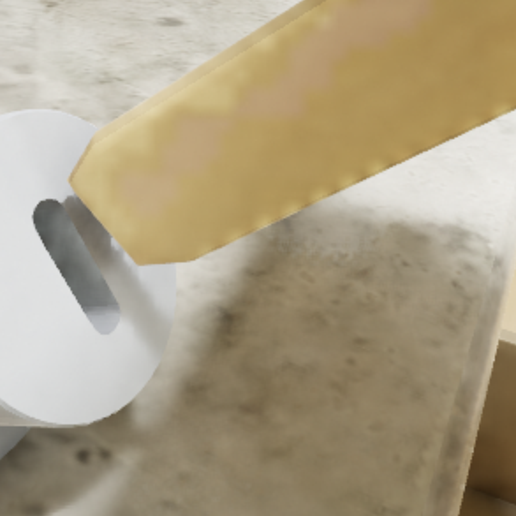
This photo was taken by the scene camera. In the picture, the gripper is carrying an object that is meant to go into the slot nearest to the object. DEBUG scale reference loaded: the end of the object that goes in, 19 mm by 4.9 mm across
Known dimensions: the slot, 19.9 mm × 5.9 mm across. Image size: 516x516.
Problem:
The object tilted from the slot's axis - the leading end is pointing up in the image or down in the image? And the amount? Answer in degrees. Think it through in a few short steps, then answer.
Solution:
Leading end at [107, 220]
30 mm back along its center line: [282, 123]
If it were straight, that would be at [317, 191]
The difference has a component of 69.8 px up in the image
At about 9.67 px/mm, that's 69.8 / 9.67 = 7.2 mm
Its tail end leans asin(7.2 / 30) = 14° that way, so its leading end points down in the image
Answer: Down, 14 degrees

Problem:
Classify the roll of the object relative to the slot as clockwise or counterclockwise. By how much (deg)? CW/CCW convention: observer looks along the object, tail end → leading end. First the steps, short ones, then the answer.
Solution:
Across its leading end, its midline runs from [67, 174] to [144, 264]
Matched to the slot, that would run from [68, 172] to [143, 265]
So it's rolled about 3° counterclockwise
Answer: Counterclockwise, 3 degrees

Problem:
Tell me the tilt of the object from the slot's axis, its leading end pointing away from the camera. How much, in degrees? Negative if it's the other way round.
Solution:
+7

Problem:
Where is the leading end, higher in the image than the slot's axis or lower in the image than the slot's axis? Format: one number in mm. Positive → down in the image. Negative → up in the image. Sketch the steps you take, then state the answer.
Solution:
Leading end at [107, 220], slot at [79, 269]
Gap along the axis ≈ 4.7 mm
Pushed straight in, it lands at [80, 224]
Its miss has a component of 44.5 px up in the image
Scale that way ≈ 7.78 px/mm
Offset = 44.5 / 7.78 = 5.7 mm
Answer: -5.7

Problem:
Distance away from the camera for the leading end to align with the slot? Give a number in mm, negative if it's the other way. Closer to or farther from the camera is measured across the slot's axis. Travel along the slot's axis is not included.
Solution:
-1.5

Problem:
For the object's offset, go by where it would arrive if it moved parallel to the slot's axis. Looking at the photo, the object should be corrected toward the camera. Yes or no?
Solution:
Yes
